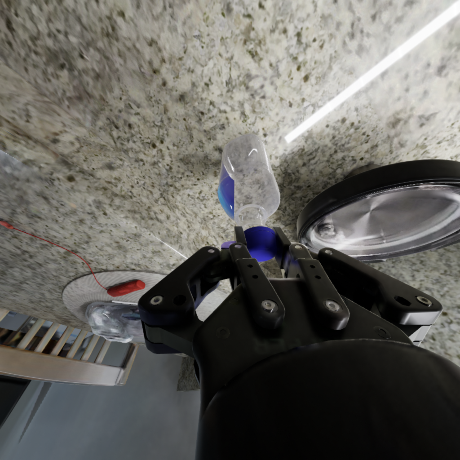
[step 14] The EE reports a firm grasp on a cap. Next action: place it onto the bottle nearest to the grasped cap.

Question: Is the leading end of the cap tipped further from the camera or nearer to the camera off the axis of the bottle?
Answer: Nearer

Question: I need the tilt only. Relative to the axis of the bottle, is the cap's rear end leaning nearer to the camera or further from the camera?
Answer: Further
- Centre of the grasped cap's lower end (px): (257, 235)
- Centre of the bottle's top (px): (252, 232)
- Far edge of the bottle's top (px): (253, 241)
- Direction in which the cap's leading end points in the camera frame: [0.00, -0.84, 0.55]
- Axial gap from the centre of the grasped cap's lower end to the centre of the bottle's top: 5 mm
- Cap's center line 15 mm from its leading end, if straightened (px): (259, 248)
